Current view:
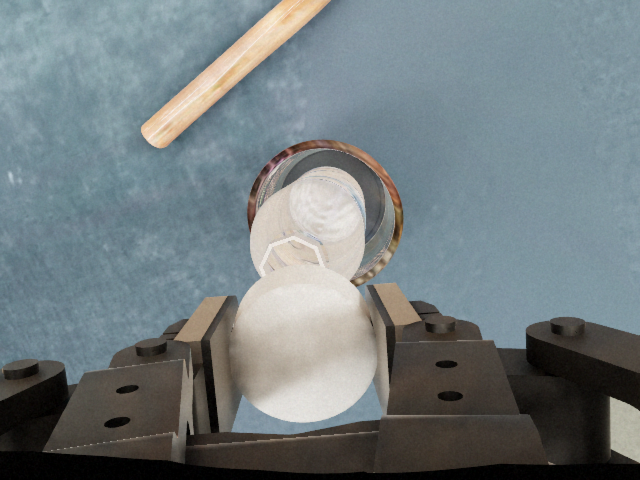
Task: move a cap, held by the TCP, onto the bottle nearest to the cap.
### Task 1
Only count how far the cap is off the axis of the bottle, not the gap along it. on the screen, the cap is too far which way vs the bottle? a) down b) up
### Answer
b
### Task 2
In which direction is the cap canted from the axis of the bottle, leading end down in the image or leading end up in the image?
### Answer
Up
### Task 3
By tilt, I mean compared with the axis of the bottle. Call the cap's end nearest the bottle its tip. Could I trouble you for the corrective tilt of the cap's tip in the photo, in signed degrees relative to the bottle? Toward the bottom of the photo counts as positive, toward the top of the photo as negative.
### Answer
+5.4°
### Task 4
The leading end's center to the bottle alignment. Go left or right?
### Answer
Left
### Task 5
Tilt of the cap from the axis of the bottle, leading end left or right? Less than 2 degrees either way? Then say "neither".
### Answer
Left
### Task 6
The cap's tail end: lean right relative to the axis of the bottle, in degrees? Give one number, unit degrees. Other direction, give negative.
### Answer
5.2
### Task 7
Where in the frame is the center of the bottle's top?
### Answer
(292, 269)
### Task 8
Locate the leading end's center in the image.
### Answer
(303, 330)
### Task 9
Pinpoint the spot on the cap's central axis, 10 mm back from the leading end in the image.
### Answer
(303, 348)
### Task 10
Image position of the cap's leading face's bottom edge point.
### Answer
(303, 392)
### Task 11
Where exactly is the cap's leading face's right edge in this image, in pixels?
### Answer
(371, 329)
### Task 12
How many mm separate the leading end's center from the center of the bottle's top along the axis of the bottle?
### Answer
Can't tell exactly from nearly end-on: probably 74 to 99 mm. A side view would help.
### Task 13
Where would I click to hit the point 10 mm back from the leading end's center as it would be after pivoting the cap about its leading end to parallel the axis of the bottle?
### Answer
(298, 344)
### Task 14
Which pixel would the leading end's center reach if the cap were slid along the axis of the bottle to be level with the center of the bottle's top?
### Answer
(327, 253)
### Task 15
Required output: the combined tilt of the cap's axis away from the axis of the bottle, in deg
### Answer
7.5
